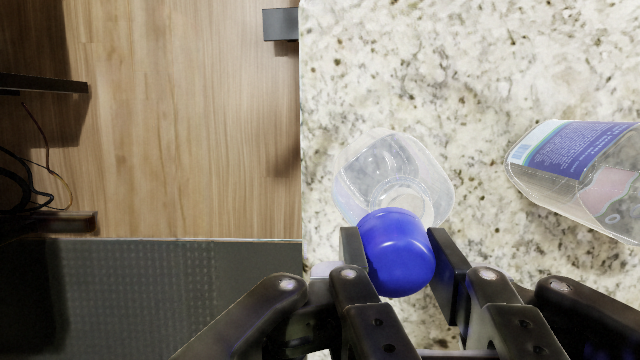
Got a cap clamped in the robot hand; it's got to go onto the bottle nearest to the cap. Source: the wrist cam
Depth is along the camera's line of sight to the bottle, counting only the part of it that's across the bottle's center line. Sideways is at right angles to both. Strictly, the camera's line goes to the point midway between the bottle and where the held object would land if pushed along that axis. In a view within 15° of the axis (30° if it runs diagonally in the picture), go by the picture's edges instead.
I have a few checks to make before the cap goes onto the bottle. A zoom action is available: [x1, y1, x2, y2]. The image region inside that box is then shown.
[310, 130, 490, 310]
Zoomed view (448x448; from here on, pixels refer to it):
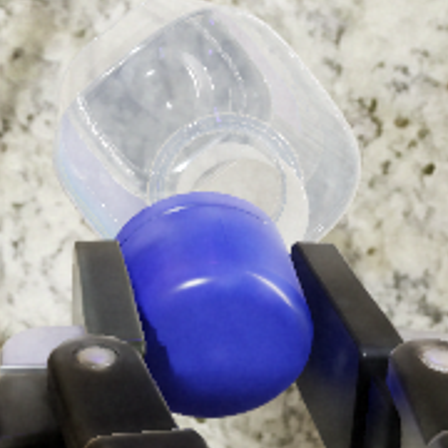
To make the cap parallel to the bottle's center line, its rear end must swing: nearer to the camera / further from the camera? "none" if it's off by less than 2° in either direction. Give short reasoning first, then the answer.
Leading end at (195, 266)
20 mm back along its center line: (215, 346)
If it were straight, that would be at (210, 305)
The difference has a component of 41.6 px further from the camera
At about 6.38 px/mm, that's 41.6 / 6.38 = 6.5 mm
Its rear end leans asin(6.5 / 20) = 19° that way, so its leading end points nearer to the camera
So: nearer
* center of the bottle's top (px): (241, 214)
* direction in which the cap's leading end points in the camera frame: [-0.01, -0.48, 0.87]
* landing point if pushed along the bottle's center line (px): (181, 232)
